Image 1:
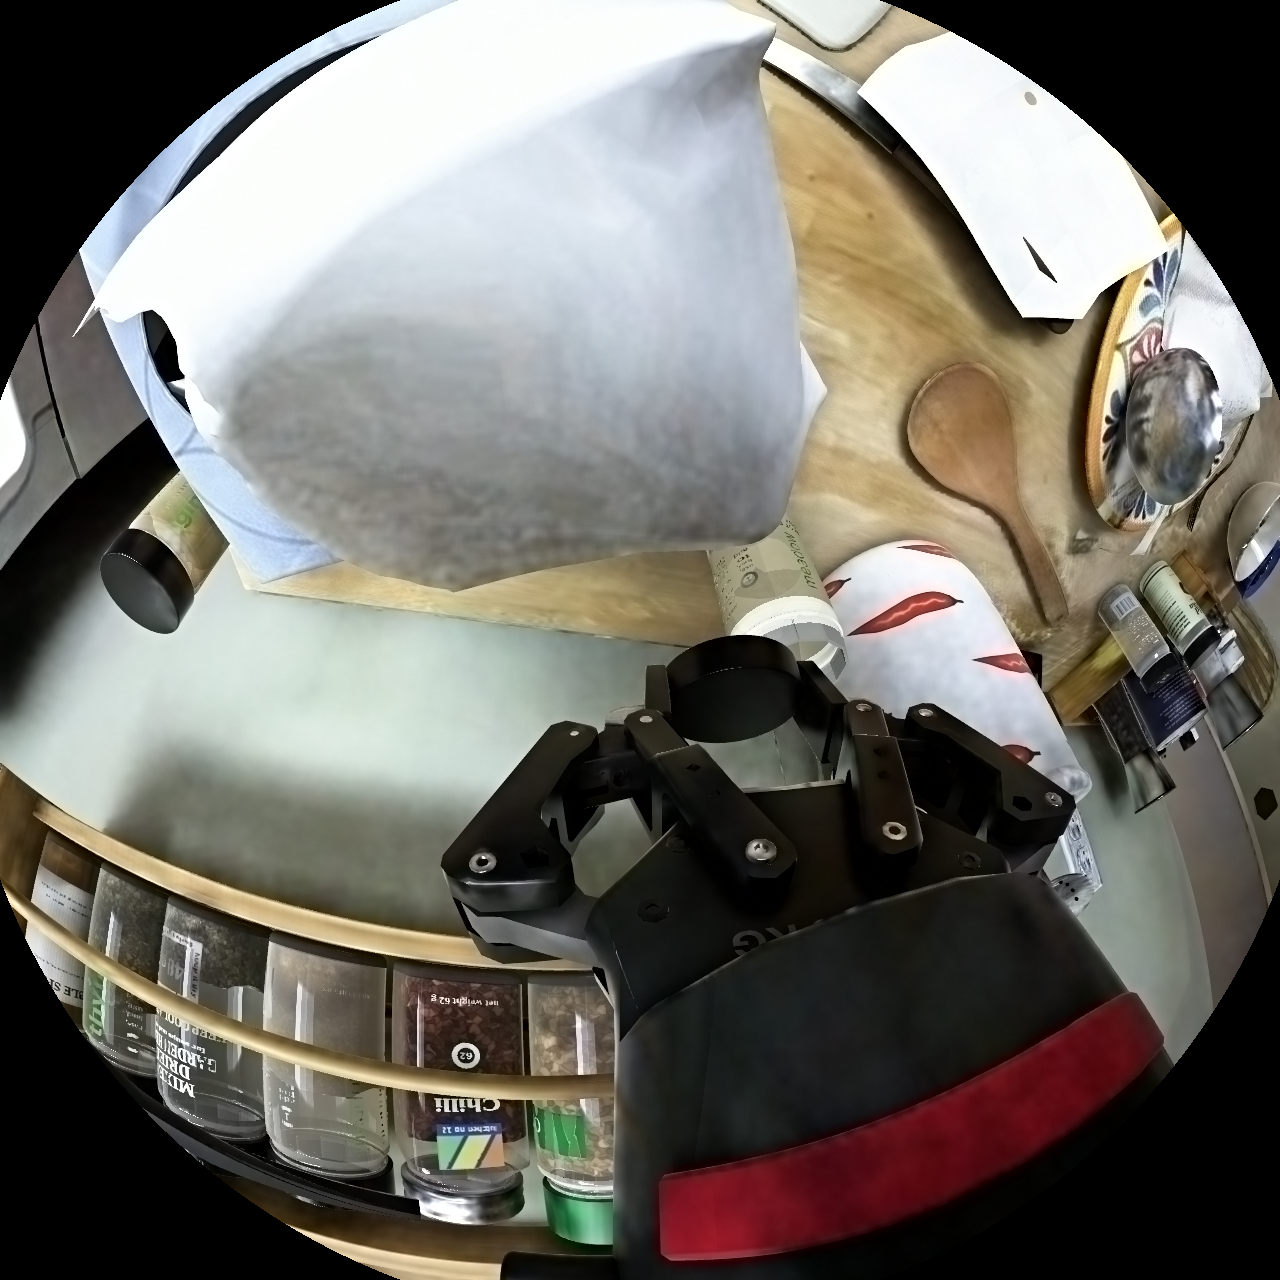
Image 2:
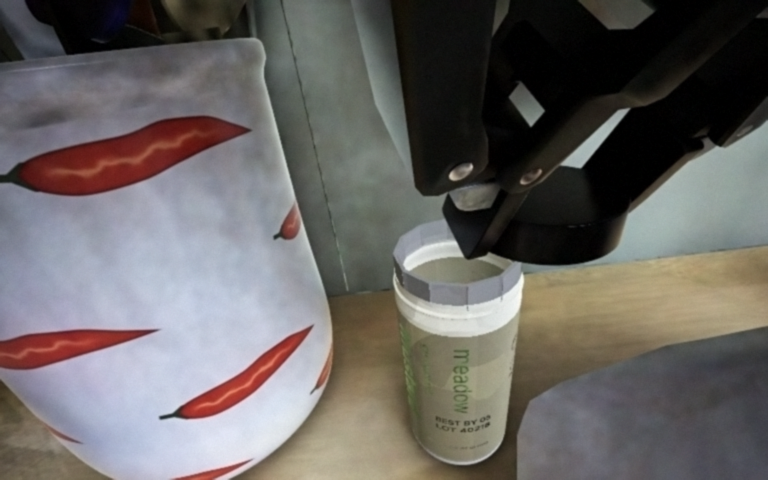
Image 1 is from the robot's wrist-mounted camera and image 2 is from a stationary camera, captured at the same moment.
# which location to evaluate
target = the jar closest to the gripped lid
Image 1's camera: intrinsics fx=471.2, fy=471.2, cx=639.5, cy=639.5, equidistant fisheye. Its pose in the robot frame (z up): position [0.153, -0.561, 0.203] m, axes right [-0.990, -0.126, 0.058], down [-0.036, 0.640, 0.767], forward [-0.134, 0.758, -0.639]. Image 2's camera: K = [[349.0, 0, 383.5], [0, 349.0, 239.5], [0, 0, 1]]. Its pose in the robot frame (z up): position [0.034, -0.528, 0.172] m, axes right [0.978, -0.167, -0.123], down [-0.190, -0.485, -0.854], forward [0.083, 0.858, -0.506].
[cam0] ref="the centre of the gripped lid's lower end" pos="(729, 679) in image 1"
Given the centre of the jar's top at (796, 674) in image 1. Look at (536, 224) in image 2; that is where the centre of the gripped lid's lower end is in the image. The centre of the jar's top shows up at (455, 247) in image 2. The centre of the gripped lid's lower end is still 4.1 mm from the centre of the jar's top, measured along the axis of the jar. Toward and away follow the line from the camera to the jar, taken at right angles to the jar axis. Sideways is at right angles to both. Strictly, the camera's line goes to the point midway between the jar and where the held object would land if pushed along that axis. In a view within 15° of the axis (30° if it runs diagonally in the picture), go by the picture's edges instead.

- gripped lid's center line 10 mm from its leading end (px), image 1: (733, 702)
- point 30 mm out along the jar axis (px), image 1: (815, 742)
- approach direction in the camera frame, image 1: [-0.06, -0.77, 0.64]
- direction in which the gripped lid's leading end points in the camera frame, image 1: [-0.04, -0.76, 0.65]
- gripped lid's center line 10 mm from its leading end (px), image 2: (540, 198)
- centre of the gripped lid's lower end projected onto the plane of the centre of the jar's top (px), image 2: (535, 234)
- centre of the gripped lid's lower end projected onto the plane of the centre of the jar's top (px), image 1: (727, 670)
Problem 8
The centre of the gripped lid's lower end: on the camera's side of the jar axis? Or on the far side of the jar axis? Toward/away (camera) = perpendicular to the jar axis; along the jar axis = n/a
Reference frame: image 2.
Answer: far side
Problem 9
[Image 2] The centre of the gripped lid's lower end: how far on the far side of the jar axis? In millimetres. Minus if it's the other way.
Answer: 11
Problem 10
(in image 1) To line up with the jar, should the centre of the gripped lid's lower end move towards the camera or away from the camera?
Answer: away
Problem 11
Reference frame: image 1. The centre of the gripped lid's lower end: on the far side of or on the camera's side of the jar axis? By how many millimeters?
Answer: camera's side, 15 mm
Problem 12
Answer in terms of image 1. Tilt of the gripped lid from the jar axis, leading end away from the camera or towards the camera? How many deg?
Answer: away, 1 degree
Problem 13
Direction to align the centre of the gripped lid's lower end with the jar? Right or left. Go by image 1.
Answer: right
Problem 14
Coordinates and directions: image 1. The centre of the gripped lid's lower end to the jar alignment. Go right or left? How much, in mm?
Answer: right, 25 mm
